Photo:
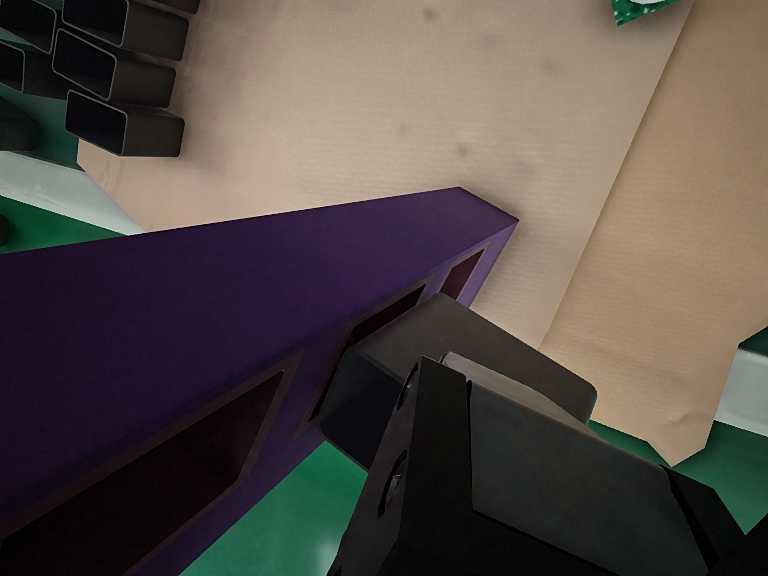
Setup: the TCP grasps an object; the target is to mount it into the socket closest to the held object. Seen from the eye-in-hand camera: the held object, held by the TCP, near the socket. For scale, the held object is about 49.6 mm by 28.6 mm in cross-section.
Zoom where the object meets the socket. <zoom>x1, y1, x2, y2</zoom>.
<zoom>220, 190, 520, 490</zoom>
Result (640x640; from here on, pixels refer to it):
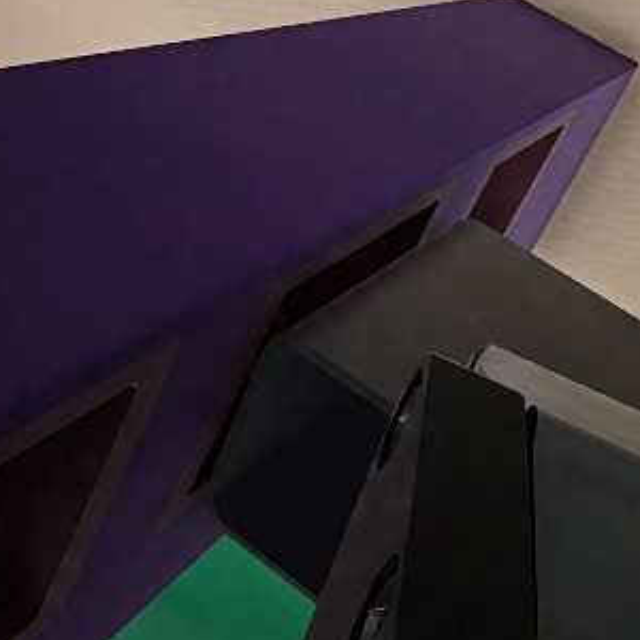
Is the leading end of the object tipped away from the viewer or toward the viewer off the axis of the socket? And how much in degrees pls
4° away
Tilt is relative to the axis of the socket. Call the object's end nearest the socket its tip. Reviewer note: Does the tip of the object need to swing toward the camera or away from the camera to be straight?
The tip needs to swing 4° toward the camera.
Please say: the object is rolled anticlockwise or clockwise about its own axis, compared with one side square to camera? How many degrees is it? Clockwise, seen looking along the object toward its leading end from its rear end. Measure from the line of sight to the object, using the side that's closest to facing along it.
34° anticlockwise
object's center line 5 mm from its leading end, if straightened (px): x=372, y=365
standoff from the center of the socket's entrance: 3.4 mm
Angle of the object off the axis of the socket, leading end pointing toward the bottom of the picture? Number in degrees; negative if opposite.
-1
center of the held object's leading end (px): x=340, y=344
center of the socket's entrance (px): x=327, y=331
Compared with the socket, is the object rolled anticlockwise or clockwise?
anticlockwise
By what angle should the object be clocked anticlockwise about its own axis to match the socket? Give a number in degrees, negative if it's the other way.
-5
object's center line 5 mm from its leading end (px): x=371, y=365
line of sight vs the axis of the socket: 78°
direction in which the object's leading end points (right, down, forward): [-0.80, -0.51, 0.31]
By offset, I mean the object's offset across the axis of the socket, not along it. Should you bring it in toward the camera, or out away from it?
Out away from it
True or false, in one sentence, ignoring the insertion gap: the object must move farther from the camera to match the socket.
True, it must move farther from the camera.
